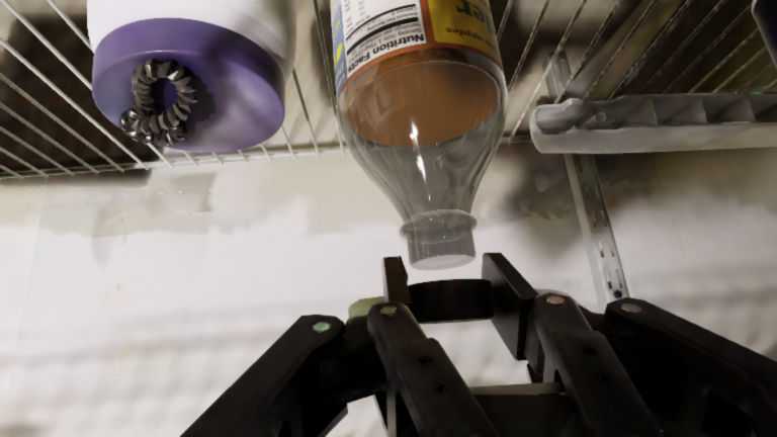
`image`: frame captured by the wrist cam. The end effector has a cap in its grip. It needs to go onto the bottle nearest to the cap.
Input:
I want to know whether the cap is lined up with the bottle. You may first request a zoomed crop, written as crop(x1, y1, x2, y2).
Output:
crop(370, 220, 520, 370)
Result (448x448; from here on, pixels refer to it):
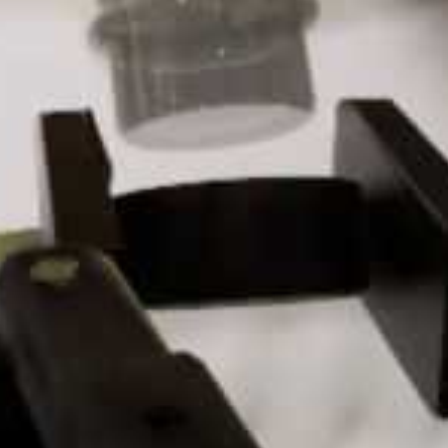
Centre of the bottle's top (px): (215, 130)
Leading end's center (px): (231, 193)
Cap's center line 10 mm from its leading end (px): (239, 279)
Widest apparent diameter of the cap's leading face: 257 px
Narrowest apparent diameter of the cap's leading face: 28 px
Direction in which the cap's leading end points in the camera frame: [-0.06, -0.96, 0.26]
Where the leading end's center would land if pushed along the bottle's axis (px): (222, 123)

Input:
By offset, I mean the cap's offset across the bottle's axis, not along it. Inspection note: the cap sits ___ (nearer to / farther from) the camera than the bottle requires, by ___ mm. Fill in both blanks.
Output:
Nearer to, 3 mm

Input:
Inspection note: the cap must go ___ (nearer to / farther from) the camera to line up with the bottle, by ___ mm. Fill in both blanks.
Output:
Farther from, 3 mm

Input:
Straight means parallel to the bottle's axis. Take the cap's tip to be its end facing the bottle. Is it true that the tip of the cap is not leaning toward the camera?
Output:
No

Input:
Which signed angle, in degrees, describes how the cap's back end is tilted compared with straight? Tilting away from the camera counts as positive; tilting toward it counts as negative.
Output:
+4°

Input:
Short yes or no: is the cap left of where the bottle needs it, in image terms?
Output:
No
